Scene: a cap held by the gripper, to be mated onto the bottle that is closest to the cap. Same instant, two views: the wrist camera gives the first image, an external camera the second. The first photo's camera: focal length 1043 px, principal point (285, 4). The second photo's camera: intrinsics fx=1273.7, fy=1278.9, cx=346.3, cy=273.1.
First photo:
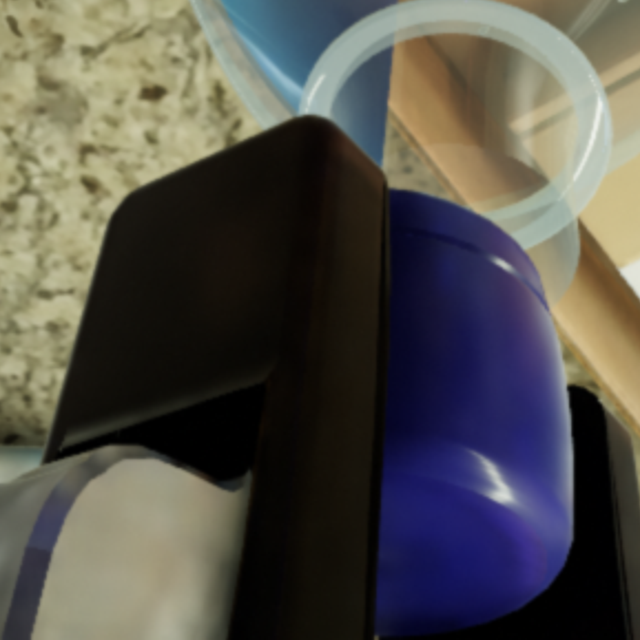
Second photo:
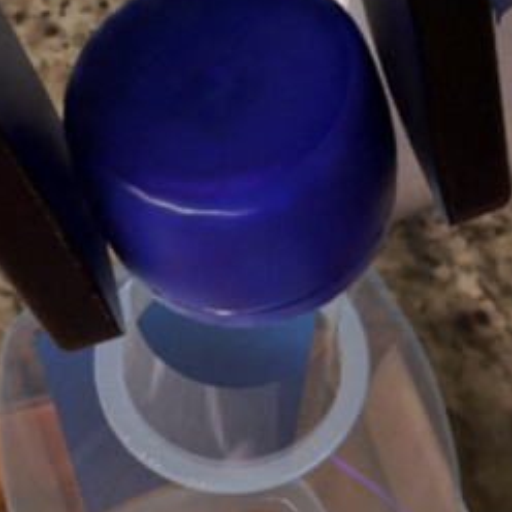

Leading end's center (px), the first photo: (366, 298)
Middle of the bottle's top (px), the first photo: (451, 248)
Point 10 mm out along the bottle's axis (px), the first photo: (452, 326)
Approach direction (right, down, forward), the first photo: [0.14, -0.44, 0.89]
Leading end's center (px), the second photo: (256, 202)
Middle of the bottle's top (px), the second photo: (237, 290)
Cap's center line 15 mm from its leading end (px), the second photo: (228, 122)
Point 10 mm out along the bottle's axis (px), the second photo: (239, 246)
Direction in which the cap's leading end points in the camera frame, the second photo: [0.12, 0.46, 0.88]
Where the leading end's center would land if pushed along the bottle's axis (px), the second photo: (254, 233)
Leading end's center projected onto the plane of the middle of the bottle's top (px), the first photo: (371, 247)

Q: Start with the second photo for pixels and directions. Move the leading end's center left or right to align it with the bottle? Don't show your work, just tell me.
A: Left

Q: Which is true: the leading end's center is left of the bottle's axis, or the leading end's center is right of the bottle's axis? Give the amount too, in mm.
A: 1.5 mm right

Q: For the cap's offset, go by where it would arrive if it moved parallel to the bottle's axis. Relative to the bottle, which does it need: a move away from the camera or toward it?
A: toward

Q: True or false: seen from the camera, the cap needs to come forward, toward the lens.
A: True

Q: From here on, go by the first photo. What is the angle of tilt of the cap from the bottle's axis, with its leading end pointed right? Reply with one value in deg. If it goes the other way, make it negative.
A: -3

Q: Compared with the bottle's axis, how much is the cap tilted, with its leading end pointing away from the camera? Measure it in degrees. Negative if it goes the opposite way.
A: -12
